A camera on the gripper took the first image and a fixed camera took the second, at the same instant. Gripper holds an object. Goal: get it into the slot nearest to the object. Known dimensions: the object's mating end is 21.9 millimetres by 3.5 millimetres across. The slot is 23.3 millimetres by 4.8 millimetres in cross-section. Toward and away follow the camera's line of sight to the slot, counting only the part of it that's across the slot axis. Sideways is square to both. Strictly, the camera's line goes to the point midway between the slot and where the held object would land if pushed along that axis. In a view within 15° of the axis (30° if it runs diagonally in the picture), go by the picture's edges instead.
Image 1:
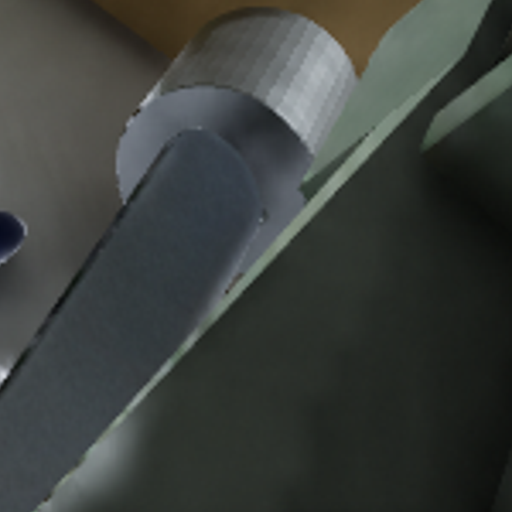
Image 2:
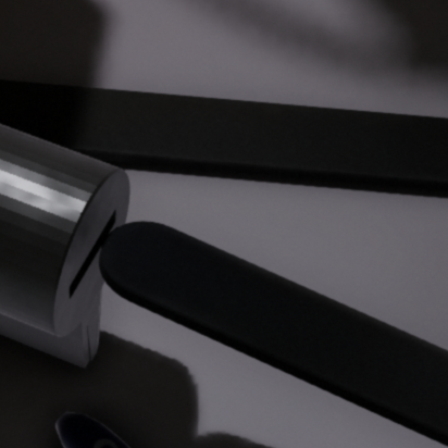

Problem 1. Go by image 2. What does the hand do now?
Tilt the object's tail end 3 degrees toward the top of the picture and 7 degrees to the near side, pivoting on its leading end. Twist it 10 degrees counterclockwise, as seen from its tail end. Move the object 3 mm toward the bottom of the picture and 8 mm to the far side. Then slide it straight in.
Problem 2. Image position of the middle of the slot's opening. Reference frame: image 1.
[215, 182]
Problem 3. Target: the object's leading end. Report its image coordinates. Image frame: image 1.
[231, 155]
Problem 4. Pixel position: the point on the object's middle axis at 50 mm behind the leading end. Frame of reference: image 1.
[128, 323]
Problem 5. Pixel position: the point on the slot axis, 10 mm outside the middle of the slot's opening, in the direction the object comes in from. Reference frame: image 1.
[201, 206]
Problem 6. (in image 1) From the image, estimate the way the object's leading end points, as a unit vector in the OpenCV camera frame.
[0.40, -0.45, 0.80]
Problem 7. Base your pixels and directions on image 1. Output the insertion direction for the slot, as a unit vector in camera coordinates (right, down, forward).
[0.35, -0.35, 0.87]
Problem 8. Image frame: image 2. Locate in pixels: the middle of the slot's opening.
[92, 253]
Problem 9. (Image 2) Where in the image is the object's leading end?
[104, 242]
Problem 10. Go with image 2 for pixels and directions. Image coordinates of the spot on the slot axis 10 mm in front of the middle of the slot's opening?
[134, 270]
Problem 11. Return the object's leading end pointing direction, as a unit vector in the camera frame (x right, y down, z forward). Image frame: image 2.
[-0.90, -0.41, 0.17]
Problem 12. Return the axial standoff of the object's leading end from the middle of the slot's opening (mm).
4 mm
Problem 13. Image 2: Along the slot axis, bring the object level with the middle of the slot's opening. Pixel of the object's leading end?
[88, 236]
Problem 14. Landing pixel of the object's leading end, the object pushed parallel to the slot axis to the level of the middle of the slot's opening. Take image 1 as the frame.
[236, 146]
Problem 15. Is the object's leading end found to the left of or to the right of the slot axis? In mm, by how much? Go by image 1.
0 mm
